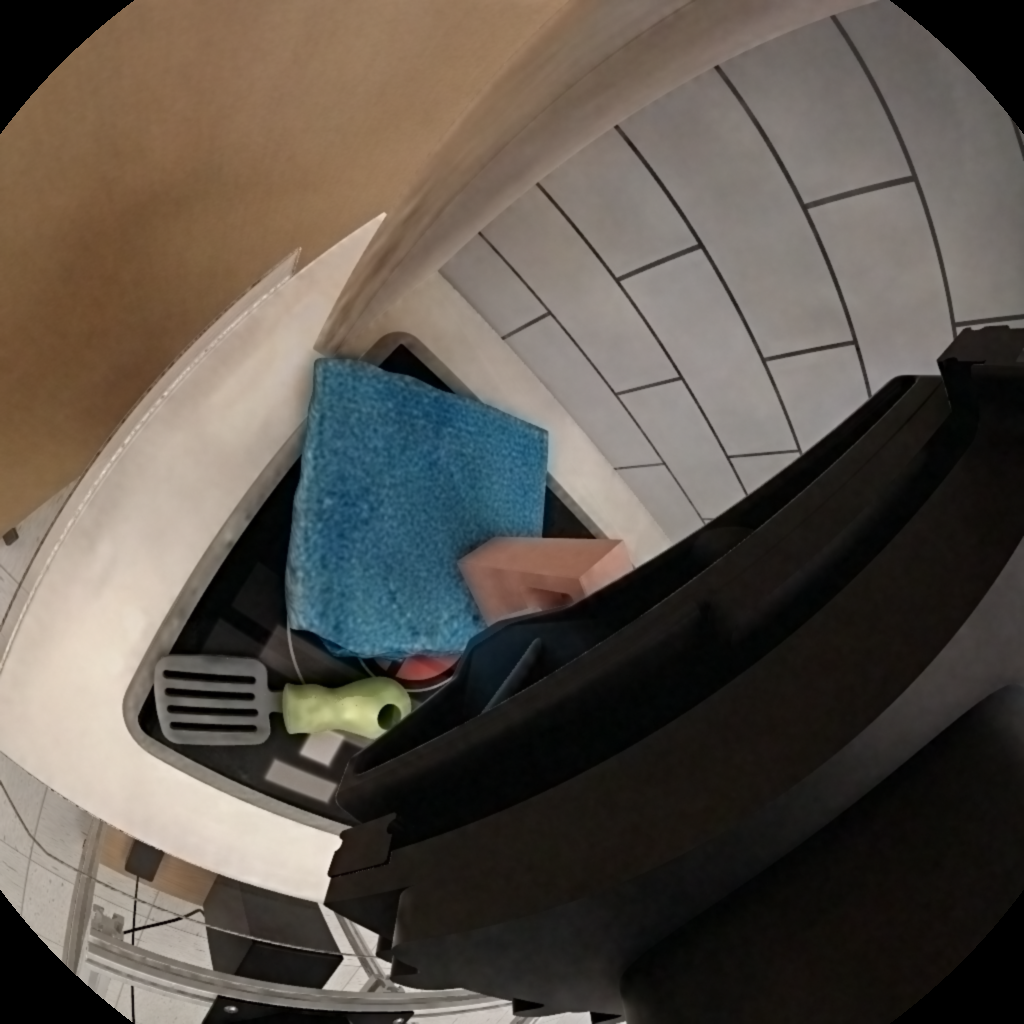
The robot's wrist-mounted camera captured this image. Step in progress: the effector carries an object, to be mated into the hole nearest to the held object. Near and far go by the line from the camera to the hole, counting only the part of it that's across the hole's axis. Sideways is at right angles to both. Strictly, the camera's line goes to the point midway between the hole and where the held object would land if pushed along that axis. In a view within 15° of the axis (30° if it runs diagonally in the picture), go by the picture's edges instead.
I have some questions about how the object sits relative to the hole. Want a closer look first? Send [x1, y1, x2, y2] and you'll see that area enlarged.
[490, 560, 640, 710]
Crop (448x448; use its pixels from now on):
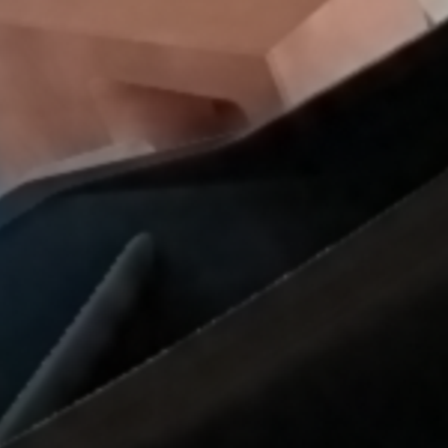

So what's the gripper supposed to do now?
Swing the object's back end 10.5° up in the image, pivoting on its leading end. Twist it 18.7° clockwise, as seen from its back end. Then slide it straight in.

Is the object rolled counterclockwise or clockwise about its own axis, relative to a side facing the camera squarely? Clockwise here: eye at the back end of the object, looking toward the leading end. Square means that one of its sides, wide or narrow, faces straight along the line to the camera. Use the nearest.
Clockwise
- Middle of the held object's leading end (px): [161, 229]
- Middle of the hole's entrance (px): [200, 190]
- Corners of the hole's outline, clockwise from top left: [82, 74], [241, 100], [323, 308], [167, 261]
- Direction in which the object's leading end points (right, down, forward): [0.58, -0.57, 0.58]
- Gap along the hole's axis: 0.007 m
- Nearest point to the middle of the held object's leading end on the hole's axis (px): [156, 227]
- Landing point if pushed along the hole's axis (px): [205, 191]
